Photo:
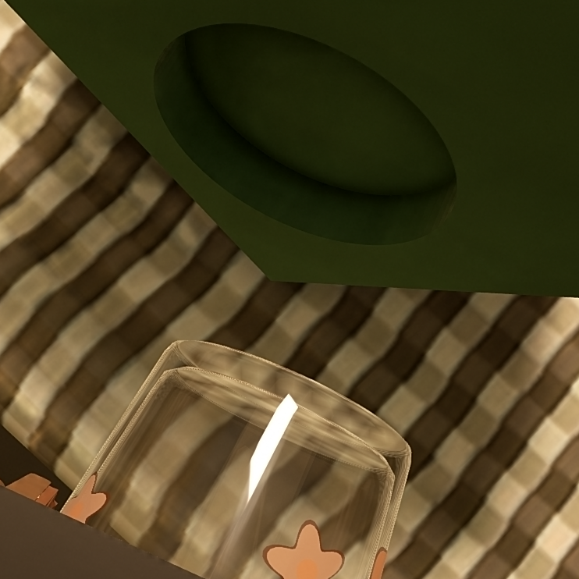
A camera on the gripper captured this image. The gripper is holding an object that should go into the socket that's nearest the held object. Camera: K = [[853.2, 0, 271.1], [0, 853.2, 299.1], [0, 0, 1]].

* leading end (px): (290, 397)
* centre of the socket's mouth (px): (299, 149)
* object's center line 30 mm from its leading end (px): (228, 536)
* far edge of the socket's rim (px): (274, 219)
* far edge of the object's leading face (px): (275, 414)
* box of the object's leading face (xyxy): [172, 335, 413, 453]
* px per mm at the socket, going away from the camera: 2.9
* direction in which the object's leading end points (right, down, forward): [0.41, -0.87, 0.28]
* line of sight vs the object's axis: 79 deg
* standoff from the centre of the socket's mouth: 3.39 cm
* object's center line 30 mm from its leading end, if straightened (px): (227, 535)
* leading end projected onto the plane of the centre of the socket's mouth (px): (351, 261)
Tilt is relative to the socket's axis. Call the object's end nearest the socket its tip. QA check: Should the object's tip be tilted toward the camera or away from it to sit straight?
The tip should be tilted 6° away from the camera.
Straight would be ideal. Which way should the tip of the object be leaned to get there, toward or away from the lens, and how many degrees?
Away from the lens, 6°
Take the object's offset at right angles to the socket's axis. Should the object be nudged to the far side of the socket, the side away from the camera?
No
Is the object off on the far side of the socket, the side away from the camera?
Yes
